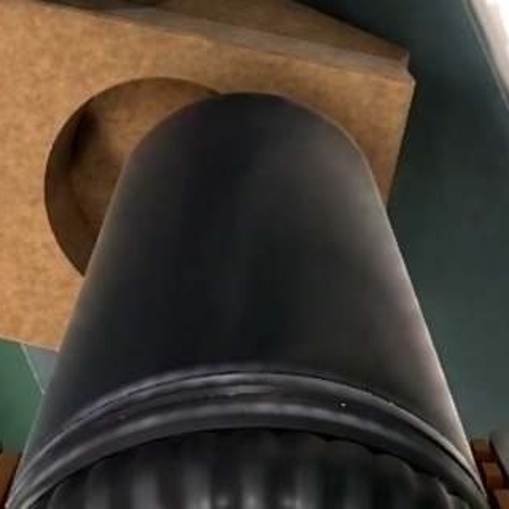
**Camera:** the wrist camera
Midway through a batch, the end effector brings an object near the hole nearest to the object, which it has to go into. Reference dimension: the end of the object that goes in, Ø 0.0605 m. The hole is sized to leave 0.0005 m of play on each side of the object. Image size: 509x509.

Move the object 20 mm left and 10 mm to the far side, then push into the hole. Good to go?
Not yet. Tilt the object's tail end 8 degrees left and 10 degrees to the near side, pivoting on its leading end. Then make that move, and guide it straight in.

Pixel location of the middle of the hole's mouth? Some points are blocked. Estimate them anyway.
(162, 195)

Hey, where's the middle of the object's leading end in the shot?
(246, 200)

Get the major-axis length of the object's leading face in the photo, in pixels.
245 px

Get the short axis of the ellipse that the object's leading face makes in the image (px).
208 px

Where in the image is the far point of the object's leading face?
(207, 293)

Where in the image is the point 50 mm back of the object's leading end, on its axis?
(247, 389)

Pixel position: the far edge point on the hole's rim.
(125, 302)

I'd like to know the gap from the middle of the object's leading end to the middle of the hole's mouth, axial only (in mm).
9 mm

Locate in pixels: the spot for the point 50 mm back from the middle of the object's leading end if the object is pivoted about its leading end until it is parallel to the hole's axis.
(221, 333)

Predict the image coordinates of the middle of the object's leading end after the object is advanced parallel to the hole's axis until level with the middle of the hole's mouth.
(249, 185)
